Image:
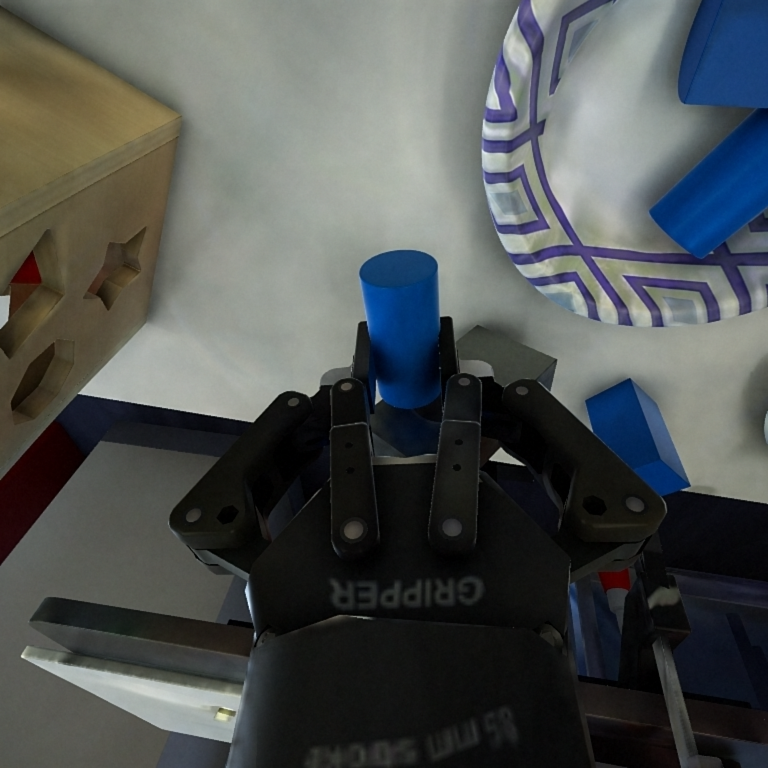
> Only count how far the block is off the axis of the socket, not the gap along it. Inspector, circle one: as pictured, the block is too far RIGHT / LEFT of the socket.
Left

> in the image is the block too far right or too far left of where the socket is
too far left

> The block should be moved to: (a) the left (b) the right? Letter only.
b
